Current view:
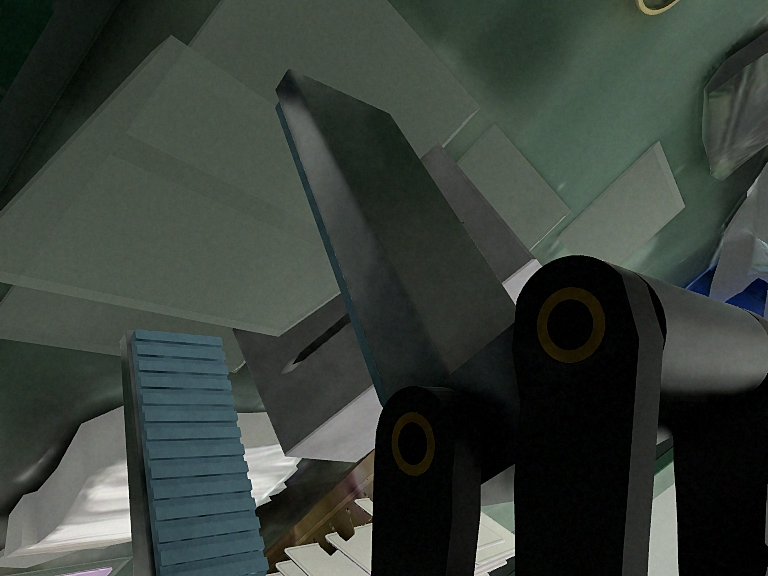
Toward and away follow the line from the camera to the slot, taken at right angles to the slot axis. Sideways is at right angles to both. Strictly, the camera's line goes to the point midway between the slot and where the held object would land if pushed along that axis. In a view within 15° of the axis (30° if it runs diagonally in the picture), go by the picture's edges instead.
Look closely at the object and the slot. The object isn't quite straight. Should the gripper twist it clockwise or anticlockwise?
anticlockwise

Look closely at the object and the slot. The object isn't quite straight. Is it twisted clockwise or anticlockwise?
clockwise

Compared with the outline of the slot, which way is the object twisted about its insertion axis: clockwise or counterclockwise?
It's twisted clockwise.

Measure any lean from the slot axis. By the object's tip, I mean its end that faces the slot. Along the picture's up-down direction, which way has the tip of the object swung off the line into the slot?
Upward

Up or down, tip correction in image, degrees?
Down 5°

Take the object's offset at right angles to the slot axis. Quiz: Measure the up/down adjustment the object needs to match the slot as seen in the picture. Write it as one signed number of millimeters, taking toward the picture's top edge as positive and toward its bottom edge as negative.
-3.5 mm

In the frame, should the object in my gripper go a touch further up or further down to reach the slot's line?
down

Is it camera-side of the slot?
Yes.
